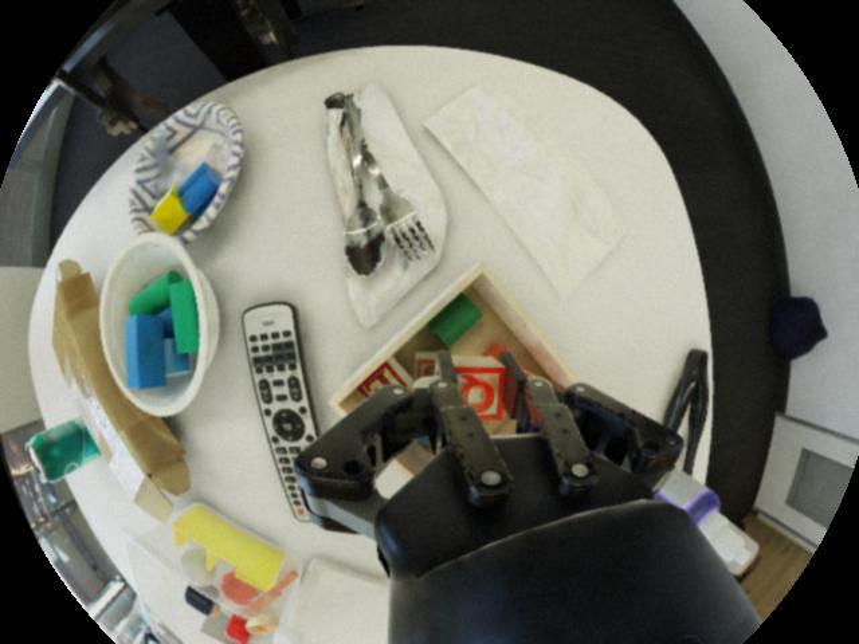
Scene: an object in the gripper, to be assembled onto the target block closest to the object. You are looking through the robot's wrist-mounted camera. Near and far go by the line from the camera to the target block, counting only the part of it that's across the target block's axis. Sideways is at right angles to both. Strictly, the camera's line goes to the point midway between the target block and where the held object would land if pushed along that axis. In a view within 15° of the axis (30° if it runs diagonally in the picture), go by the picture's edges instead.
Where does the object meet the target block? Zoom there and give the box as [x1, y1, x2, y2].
[390, 300, 540, 450]
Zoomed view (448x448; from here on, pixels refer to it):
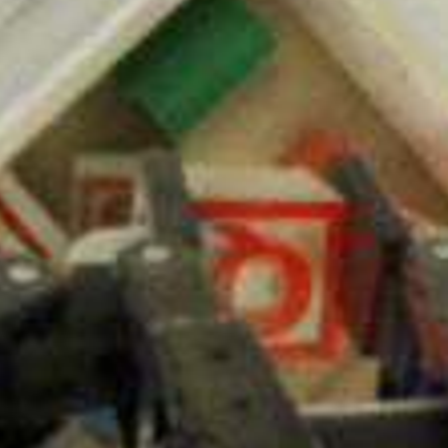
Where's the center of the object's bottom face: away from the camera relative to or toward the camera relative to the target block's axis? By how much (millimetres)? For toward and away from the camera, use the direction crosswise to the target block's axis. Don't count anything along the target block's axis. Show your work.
Leading end at [230, 239], target block at [137, 236]
Gap along the axis ≈ 34.5 mm
Pushed straight on, it lands at [206, 202]
Its miss has a component of 1.7 px toward the camera
Scale that way ≈ 4.03 px/mm
Offset = 1.7 / 4.03 = 0.4 mm
Final answer: 0.4 mm toward
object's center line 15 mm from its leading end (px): [244, 260]
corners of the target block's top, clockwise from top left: [75, 174], [202, 176], [196, 296], [73, 295]
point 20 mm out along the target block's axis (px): [144, 259]
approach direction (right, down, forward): [-0.05, -0.07, 1.00]
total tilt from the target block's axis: 0°
